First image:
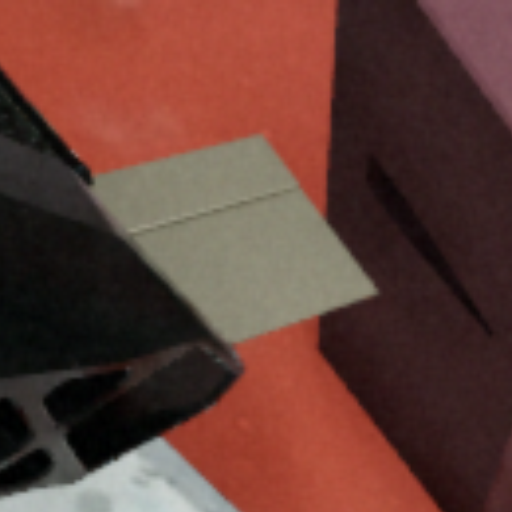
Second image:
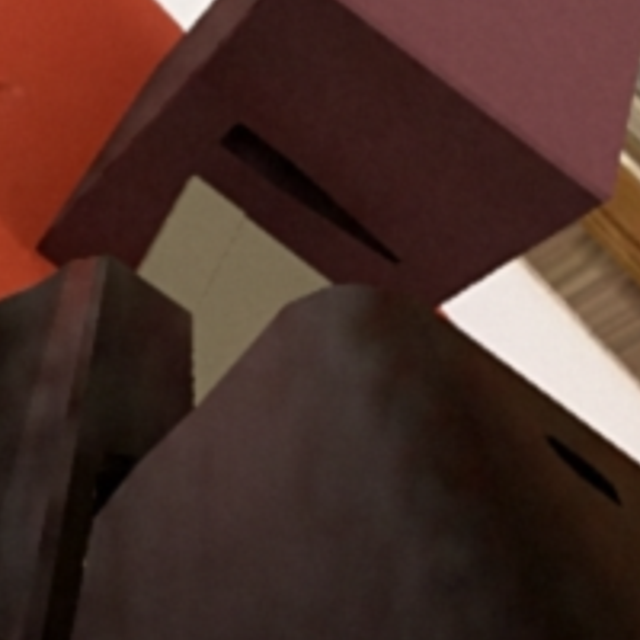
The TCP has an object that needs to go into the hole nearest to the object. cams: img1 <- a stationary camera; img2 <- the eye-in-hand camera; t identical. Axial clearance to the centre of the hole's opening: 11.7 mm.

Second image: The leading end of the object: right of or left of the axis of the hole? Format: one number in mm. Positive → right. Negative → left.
-2
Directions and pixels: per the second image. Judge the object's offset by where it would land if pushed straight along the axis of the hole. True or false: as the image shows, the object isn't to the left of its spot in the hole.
False
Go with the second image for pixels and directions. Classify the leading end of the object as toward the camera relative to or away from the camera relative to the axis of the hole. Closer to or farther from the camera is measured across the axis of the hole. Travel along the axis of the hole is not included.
Toward
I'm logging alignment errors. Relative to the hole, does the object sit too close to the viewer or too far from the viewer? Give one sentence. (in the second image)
It sits too close to the viewer.
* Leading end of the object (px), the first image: (320, 215)
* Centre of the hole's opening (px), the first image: (430, 252)
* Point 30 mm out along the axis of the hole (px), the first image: (182, 340)
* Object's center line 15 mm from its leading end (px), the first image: (184, 257)
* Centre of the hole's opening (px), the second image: (312, 197)
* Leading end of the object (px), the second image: (270, 236)
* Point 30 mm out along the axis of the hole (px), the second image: (196, 449)
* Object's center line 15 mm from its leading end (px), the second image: (207, 367)
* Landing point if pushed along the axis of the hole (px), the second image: (311, 150)
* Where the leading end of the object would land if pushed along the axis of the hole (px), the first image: (415, 186)
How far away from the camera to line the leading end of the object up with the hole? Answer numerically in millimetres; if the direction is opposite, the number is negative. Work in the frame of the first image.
+3
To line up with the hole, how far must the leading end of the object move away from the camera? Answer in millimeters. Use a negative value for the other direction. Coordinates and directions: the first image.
+3
